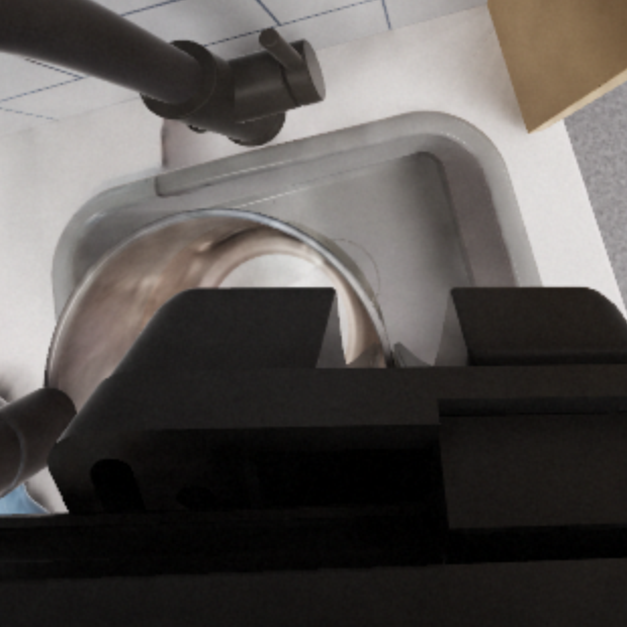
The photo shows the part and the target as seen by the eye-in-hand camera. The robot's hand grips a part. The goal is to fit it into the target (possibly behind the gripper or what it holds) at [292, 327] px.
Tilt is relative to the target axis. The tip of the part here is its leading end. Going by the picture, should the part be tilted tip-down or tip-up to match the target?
tip-down
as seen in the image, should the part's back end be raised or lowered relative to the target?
it should be raised.
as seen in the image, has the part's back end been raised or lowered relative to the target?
it's been lowered.
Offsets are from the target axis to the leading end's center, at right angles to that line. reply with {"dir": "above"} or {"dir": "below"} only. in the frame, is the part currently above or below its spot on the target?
{"dir": "above"}
